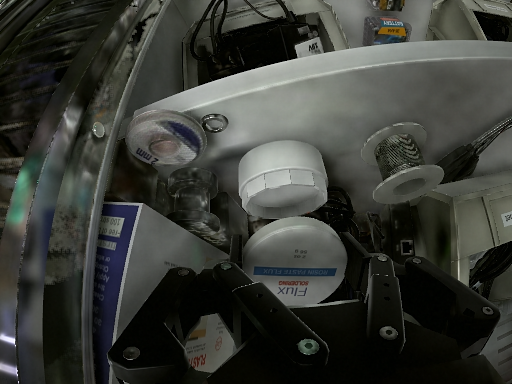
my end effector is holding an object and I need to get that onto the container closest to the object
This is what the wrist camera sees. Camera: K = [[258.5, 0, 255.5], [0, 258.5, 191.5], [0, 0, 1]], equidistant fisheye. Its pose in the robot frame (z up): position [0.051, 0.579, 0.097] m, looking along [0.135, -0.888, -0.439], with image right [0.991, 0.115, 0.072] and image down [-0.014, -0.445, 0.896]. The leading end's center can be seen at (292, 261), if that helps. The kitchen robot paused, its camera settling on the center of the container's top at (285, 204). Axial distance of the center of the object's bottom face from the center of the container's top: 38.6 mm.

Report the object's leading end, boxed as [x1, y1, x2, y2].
[240, 215, 341, 297]
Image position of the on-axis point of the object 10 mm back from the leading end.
(295, 271)
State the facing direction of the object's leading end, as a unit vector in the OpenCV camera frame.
[-0.04, -0.37, 0.93]
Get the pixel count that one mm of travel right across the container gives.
1.5
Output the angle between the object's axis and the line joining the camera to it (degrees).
38
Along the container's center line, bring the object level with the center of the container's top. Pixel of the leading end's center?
(285, 204)
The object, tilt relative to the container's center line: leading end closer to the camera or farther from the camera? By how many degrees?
42° farther
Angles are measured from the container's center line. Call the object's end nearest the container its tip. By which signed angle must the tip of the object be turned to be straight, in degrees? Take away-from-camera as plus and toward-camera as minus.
-42°
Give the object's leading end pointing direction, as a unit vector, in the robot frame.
[0.09, -0.67, -0.74]
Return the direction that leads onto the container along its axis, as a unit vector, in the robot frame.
[0.00, 0.00, -1.00]
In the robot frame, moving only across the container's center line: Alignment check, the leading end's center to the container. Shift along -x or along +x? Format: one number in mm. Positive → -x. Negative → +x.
-0.3
